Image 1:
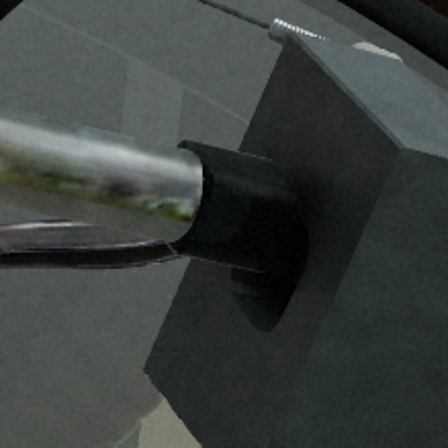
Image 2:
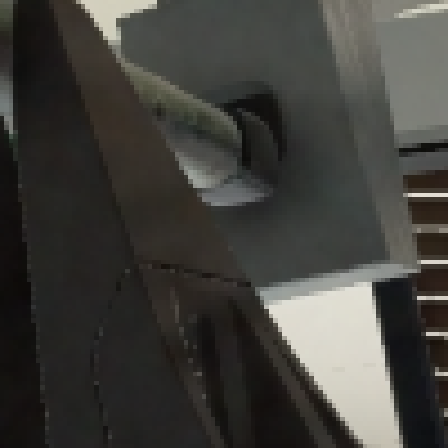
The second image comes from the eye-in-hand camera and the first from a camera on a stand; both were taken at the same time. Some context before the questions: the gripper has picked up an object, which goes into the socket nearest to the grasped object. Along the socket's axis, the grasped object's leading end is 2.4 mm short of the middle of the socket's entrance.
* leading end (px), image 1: (271, 217)
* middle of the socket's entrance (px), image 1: (269, 262)
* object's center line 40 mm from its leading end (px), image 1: (11, 158)
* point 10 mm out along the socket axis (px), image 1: (206, 247)
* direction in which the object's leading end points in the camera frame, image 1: [0.87, 0.19, 0.46]
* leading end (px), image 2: (238, 163)
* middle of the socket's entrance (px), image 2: (234, 130)
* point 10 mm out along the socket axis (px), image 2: (211, 119)
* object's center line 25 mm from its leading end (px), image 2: (175, 134)
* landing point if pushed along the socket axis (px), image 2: (244, 165)
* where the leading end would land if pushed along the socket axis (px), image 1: (286, 220)

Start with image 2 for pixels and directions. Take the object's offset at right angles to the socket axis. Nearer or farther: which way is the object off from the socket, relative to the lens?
Nearer

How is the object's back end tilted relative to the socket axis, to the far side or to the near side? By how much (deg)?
far side, 1°

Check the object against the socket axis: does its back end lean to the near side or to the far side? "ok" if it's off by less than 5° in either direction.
ok
